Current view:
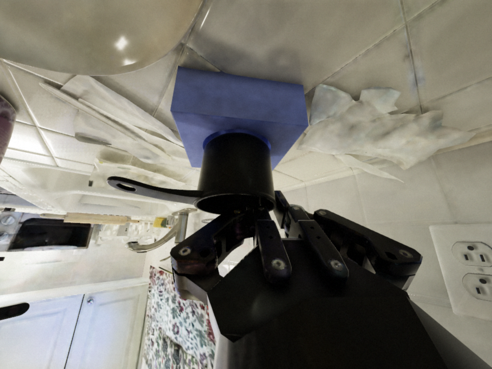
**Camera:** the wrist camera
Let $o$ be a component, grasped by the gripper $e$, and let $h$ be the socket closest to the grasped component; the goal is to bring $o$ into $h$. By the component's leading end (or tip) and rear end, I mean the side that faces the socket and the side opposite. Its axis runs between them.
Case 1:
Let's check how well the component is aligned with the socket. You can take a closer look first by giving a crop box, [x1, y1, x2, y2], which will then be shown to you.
[160, 70, 300, 210]
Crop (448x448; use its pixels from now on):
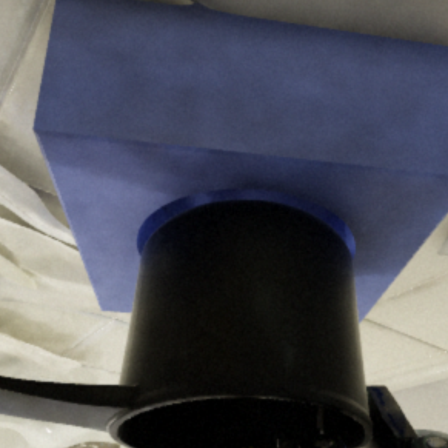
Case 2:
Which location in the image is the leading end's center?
(247, 263)
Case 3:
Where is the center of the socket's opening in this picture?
(247, 256)
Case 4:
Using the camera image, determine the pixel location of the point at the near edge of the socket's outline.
(248, 188)
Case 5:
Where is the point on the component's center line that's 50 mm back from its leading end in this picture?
(246, 401)
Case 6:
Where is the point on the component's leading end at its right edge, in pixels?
(345, 265)
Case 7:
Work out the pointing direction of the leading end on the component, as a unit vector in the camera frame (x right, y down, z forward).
[-0.02, -0.92, 0.40]
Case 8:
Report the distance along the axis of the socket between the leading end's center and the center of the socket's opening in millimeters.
3.2 mm
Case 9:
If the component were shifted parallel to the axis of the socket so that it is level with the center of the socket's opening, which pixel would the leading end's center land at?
(247, 255)
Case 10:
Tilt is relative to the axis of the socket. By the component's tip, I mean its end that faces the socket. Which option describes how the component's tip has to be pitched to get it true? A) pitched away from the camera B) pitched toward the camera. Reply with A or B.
B
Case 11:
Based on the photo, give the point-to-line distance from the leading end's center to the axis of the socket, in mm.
0.8 mm
